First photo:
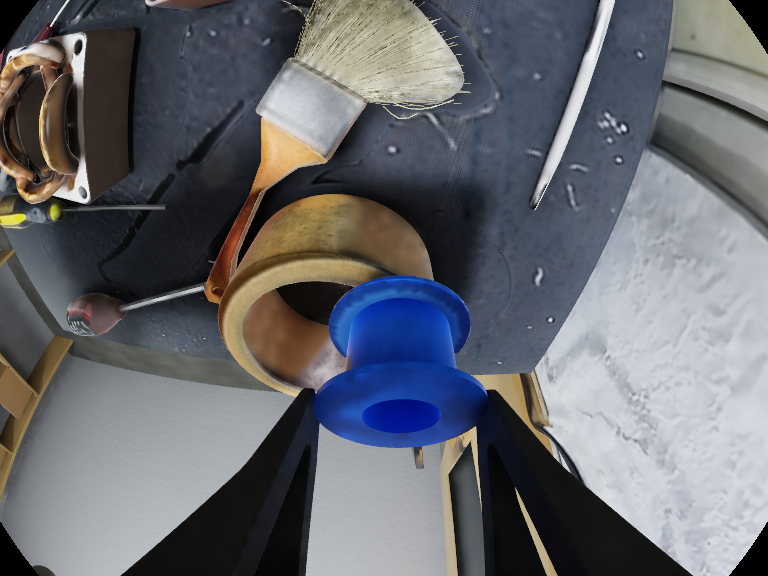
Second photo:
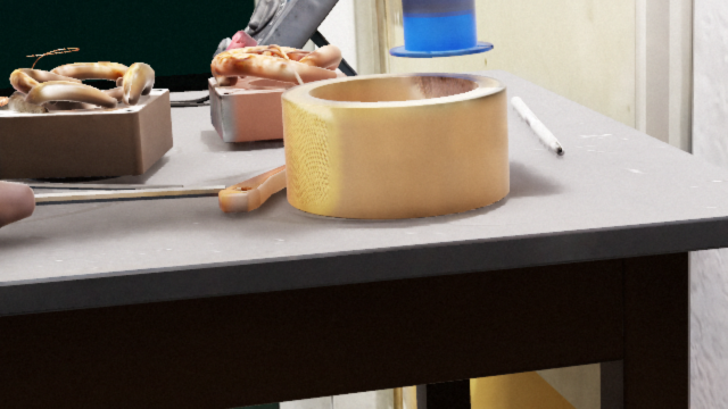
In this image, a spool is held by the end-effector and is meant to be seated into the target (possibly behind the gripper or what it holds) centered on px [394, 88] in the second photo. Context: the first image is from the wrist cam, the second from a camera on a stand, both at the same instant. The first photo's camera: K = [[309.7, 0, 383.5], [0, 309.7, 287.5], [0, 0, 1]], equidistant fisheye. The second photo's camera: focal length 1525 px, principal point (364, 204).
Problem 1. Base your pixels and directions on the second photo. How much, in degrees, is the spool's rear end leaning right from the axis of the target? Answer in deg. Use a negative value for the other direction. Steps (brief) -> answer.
Leading end at (441, 51)
20 mm back along its center line: (439, 9)
If it were straight, that would be at (439, 9)
The difference has a component of 0.7 px left
At about 2.1 px/mm, that's 0.7 / 2.1 = 0.3 mm
Its rear end leans asin(0.3 / 20) = 1° that way, so its leading end points right
=> -1

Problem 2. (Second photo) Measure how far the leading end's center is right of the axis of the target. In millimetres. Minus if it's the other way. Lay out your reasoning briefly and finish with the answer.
Leading end at (441, 51), target at (394, 88)
Gap along the axis ≈ 12.0 mm
Pushed straight in, it lands at (442, 75)
Its miss has a component of 48.2 px right
Scale that way ≈ 2.12 px/mm
Offset = 48.2 / 2.12 = 22.7 mm
=> 22.7

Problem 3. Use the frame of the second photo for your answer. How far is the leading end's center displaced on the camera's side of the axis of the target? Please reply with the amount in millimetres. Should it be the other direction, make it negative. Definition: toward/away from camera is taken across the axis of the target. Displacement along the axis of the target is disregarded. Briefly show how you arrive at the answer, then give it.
The second photo: leading end at (441, 51), target at (394, 88)
The first photo: leading end at (399, 330), target at (327, 350)
Let g be the gap along the axis, d the offset away from the second photo's camera, and s the offset to the right in the second photo
s ≈ 22.7 mm
In the second photo it looks 16.8 mm out along the axis: 0.99 g + 0.14 d = 16.8
In the first photo it looks -10.6 mm out along the axis: 0.8 g - 0.6 d + 0.03 s = -10.6
Solving: g = 12.0 mm, d = 34.9 mm
=> -34.9

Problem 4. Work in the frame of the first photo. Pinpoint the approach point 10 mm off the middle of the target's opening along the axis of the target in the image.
(324, 368)

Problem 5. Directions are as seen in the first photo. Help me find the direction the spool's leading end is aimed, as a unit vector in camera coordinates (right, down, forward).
[0.01, -0.64, 0.77]

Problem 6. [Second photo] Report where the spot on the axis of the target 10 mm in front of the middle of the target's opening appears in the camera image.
(393, 66)

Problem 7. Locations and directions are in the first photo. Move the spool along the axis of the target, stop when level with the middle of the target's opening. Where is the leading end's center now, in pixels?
(398, 307)

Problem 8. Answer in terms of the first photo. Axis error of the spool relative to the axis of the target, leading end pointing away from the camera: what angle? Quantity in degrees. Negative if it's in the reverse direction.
0

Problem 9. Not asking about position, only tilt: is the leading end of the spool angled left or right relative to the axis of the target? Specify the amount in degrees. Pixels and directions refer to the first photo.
1° right

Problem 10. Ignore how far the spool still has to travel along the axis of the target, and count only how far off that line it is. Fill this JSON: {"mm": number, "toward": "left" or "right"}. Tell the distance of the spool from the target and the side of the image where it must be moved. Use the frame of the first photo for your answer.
{"mm": 28.3, "toward": "left"}

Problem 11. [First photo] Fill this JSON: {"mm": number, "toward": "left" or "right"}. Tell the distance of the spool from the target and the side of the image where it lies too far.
{"mm": 28.3, "toward": "right"}
